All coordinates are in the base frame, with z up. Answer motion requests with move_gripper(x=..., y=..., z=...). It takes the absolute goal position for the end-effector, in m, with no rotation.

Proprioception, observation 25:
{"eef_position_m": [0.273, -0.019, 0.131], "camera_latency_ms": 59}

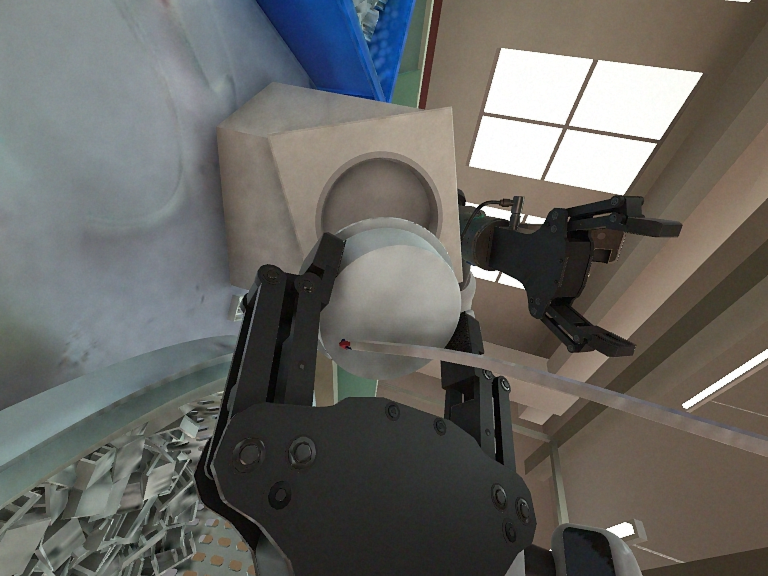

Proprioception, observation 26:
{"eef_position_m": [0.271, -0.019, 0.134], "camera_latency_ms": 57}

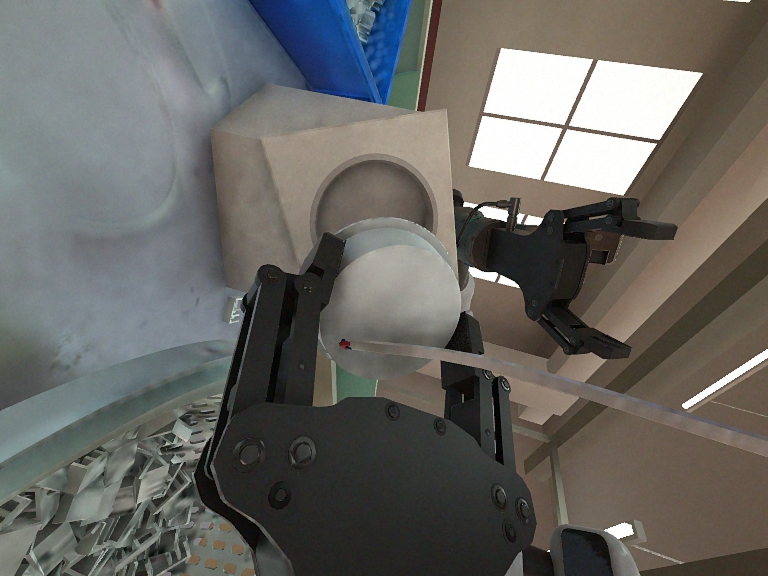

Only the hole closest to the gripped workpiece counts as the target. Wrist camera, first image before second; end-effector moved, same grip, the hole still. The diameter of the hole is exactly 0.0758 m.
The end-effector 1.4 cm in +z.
move_gripper(x=0.271, y=-0.019, z=0.148)
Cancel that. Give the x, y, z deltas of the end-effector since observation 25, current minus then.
[-0.002, 0.000, 0.003]
